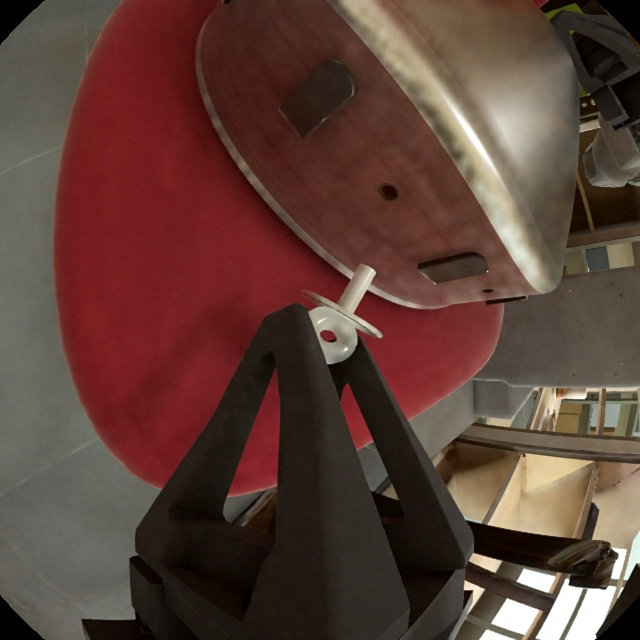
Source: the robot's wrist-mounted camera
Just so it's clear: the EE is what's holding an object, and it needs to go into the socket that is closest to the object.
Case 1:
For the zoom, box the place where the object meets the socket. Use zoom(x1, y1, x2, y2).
zoom(250, 130, 510, 390)
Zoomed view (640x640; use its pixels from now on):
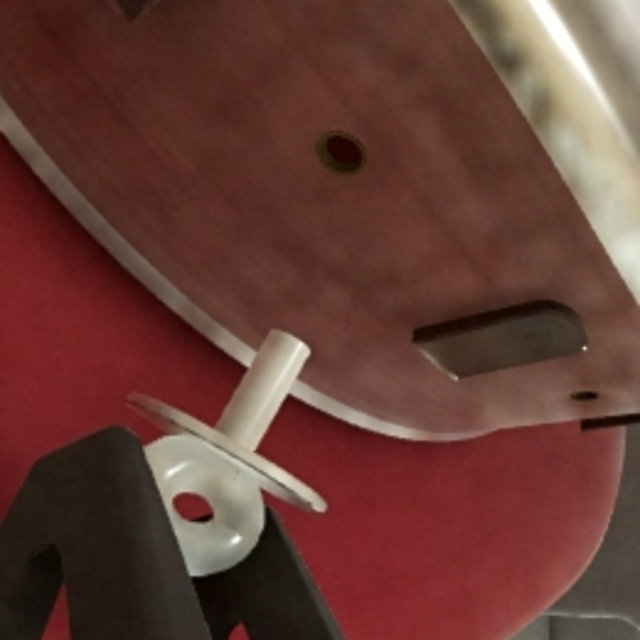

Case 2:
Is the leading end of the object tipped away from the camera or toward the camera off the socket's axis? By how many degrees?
toward, 22°

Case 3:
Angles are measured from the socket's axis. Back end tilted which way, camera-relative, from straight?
Away from the camera.

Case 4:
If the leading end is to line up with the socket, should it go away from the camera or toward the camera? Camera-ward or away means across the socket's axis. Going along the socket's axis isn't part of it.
toward

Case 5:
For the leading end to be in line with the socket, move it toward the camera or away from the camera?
toward

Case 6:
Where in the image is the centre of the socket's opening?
(340, 154)

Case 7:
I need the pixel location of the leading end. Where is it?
(289, 341)

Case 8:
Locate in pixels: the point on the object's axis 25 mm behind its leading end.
(187, 520)

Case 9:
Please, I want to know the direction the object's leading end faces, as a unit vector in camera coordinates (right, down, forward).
[0.50, -0.87, 0.01]

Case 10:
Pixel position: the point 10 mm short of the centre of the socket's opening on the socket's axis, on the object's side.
(319, 193)

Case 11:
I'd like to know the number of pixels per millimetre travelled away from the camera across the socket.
5.1

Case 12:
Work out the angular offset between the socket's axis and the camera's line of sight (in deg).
39°

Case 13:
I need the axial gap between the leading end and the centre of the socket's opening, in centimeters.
3.30 cm

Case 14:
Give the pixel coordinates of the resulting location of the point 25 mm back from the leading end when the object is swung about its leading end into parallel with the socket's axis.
(204, 514)

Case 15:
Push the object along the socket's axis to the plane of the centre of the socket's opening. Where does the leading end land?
(365, 183)

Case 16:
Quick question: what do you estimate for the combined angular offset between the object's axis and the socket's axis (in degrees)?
22°
